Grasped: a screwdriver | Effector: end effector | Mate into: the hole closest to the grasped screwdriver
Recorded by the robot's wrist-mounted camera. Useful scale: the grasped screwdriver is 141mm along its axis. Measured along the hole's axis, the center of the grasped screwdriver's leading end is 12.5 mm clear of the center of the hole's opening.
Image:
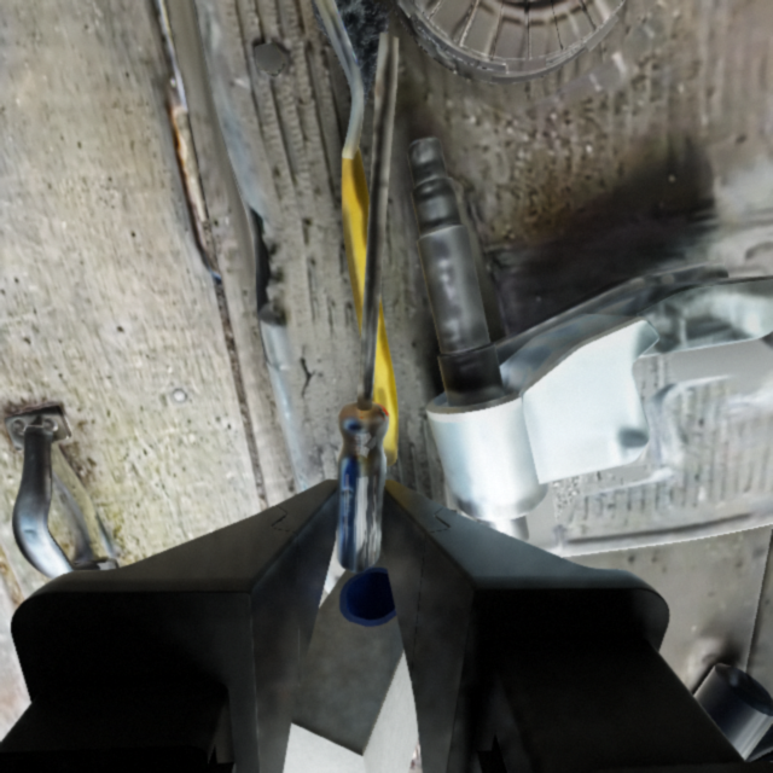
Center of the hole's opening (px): (373, 594)
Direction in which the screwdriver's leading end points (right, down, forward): [-0.07, 0.94, 0.35]
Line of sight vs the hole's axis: 47°
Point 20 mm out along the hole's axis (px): (366, 543)
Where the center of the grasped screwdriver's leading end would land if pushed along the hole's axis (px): (361, 591)
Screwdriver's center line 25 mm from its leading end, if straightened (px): (346, 495)
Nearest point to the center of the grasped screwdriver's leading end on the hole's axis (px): (369, 563)
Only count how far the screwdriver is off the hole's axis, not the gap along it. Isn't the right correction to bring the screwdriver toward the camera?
Yes
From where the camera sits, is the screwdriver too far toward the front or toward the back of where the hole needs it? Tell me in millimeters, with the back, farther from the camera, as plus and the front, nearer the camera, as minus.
+2 mm
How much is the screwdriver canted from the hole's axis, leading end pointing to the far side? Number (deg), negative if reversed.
8
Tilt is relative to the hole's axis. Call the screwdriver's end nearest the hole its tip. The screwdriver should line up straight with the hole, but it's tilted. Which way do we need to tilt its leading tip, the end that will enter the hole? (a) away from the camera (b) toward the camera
b
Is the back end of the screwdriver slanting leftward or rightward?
It slants rightward.
